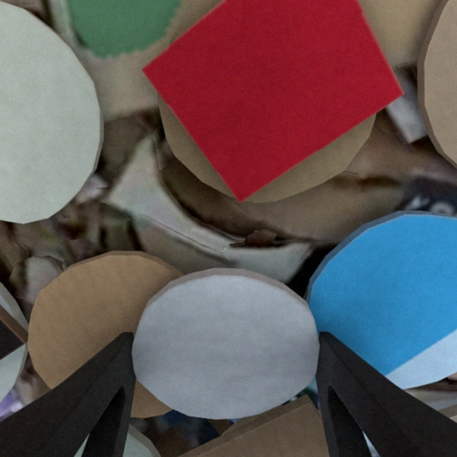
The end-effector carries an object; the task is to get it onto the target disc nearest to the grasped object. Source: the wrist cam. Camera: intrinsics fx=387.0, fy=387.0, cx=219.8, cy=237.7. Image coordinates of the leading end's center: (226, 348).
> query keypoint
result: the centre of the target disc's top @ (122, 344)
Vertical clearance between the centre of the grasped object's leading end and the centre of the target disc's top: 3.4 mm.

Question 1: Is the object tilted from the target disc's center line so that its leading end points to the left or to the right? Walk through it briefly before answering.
Leading end at (226, 348)
10 mm back along its center line: (227, 373)
If it were straight, that would be at (226, 370)
The difference has a component of 1.4 px to the right
At about 3.65 px/mm, that's 1.4 / 3.65 = 0.4 mm
Its tail end leans asin(0.4 / 10) = 2° that way, so its leading end points to the left
Final answer: left
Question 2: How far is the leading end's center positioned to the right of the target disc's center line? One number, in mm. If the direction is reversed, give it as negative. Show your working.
Leading end at (226, 348), target disc at (122, 344)
Gap along the axis ≈ 3.4 mm
Pushed straight on, it lands at (225, 341)
Its miss has a component of 101.5 px to the right
Scale that way ≈ 3.29 px/mm
Offset = 101.5 / 3.29 = 30.9 mm
Final answer: 30.9
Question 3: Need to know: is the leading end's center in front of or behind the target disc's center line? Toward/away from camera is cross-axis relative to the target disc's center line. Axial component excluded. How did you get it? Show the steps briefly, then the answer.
Leading end at (226, 348), target disc at (122, 344)
Gap along the axis ≈ 3.4 mm
Pushed straight on, it lands at (225, 341)
Its miss has a component of 20.6 px toward the viewer
Scale that way ≈ 2.8 px/mm
Offset = 20.6 / 2.8 = 7.4 mm
Final answer: in front
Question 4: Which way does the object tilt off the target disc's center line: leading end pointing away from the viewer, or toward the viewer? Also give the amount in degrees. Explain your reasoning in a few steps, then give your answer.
Leading end at (226, 348)
10 mm back along its center line: (227, 373)
If it were straight, that would be at (226, 370)
The difference has a component of 3.4 px away from the viewer
At about 3.09 px/mm, that's 3.4 / 3.09 = 1.1 mm
Its tail end leans asin(1.1 / 10) = 6° that way, so its leading end points toward the viewer
Final answer: 6° toward
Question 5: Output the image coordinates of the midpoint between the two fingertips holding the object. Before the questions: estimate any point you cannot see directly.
(225, 347)
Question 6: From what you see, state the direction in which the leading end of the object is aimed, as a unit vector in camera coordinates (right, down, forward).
[-0.02, -0.43, 0.90]
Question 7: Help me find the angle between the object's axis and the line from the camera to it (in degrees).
42
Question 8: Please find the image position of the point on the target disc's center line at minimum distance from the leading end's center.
(119, 350)
